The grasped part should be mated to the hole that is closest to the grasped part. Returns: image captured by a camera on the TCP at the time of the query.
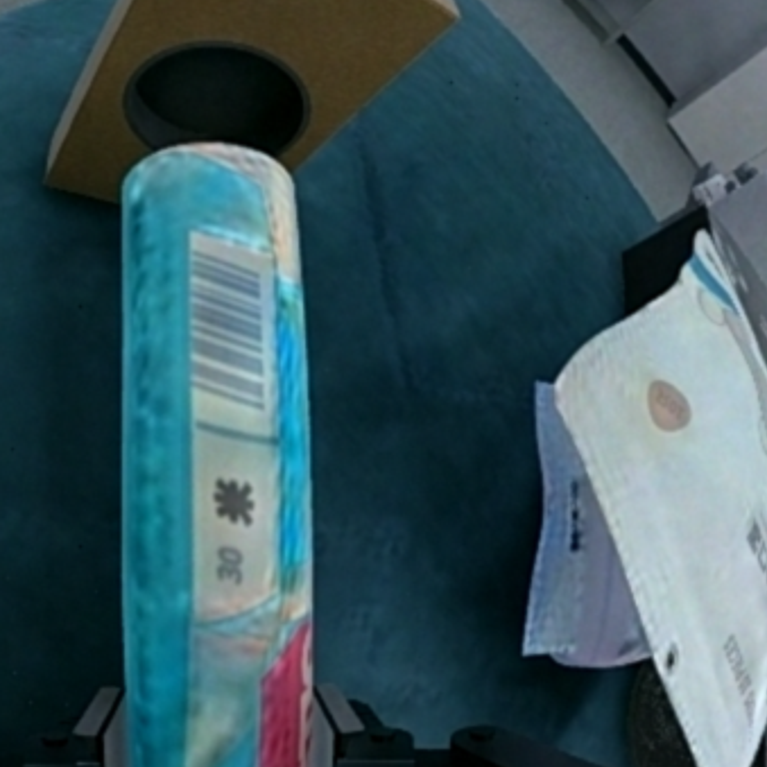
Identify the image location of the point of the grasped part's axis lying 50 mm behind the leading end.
[214, 364]

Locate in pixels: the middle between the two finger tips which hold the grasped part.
[218, 730]

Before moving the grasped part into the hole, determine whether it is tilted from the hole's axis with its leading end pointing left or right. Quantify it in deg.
left, 2°

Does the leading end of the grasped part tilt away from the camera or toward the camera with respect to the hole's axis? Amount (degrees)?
toward, 8°

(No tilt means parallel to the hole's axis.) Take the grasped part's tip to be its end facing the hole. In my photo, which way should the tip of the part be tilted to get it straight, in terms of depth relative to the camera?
Away from the camera

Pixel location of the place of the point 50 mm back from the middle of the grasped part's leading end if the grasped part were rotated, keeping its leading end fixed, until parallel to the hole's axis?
[206, 355]

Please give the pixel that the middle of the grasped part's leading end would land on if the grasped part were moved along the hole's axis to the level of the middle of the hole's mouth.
[209, 110]

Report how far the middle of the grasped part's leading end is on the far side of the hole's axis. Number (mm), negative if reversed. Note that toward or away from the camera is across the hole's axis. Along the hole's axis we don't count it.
-0.3

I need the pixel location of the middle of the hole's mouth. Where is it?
[217, 111]

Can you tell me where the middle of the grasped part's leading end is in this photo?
[208, 184]

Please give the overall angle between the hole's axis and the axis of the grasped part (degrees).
8°
